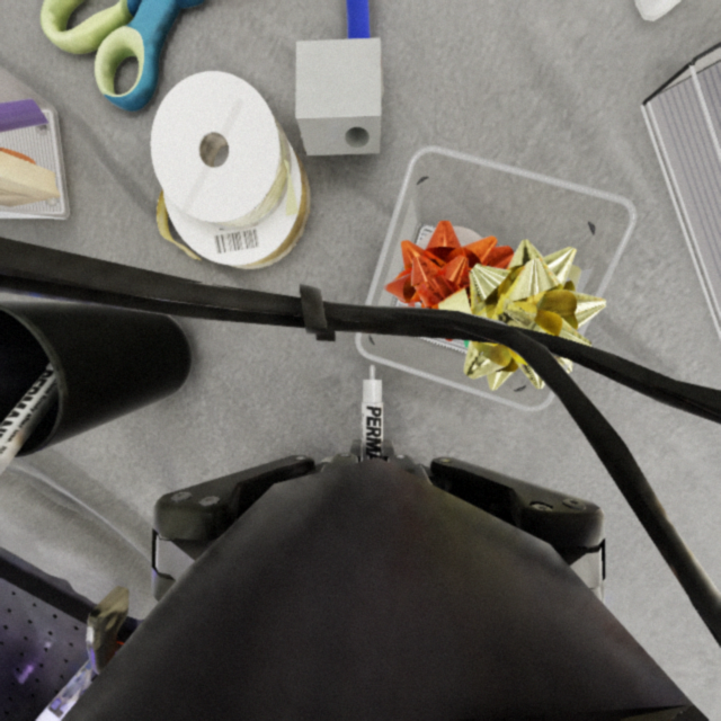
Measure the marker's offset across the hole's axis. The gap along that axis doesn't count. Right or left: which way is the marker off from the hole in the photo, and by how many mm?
Right, 7.8 mm
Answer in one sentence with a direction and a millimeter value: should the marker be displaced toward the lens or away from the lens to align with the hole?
It should be displaced 17.3 mm toward the lens.
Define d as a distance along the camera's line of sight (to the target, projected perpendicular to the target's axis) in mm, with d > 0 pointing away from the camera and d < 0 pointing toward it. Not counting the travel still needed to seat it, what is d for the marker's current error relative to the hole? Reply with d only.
17.3
